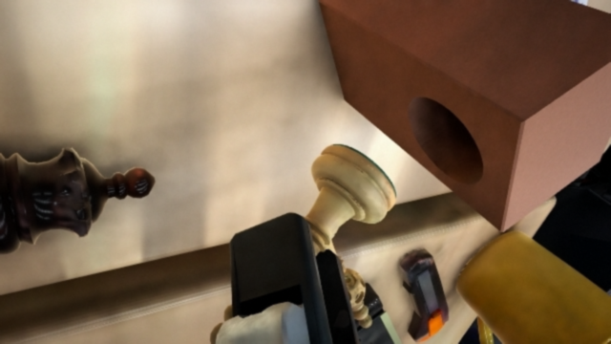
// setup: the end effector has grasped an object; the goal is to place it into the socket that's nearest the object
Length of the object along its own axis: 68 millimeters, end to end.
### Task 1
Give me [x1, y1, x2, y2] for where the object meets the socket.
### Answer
[250, 0, 560, 310]
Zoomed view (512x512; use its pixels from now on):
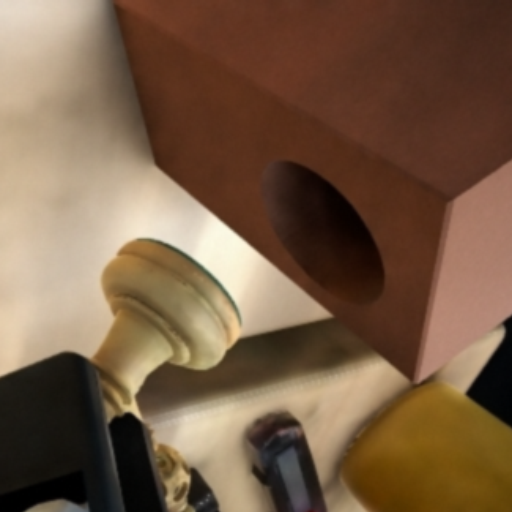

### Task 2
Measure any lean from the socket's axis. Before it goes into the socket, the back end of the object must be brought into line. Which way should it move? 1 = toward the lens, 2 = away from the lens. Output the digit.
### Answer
2

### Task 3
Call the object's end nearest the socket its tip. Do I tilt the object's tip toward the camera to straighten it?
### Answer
Yes.

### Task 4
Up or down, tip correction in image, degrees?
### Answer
Down 15°

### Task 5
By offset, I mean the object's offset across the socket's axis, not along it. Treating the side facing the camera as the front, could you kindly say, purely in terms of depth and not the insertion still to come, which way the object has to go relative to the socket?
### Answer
Toward the front

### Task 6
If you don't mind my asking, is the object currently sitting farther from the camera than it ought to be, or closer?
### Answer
farther
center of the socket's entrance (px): (317, 233)
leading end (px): (182, 287)
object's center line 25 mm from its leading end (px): (102, 382)
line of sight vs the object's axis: 67°
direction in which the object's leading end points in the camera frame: [0.64, -0.70, 0.31]
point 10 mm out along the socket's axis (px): (271, 264)

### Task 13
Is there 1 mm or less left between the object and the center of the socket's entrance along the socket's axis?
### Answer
no
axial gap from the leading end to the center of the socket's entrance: 19.9 mm
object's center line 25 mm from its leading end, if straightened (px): (77, 357)
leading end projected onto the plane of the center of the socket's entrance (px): (262, 234)
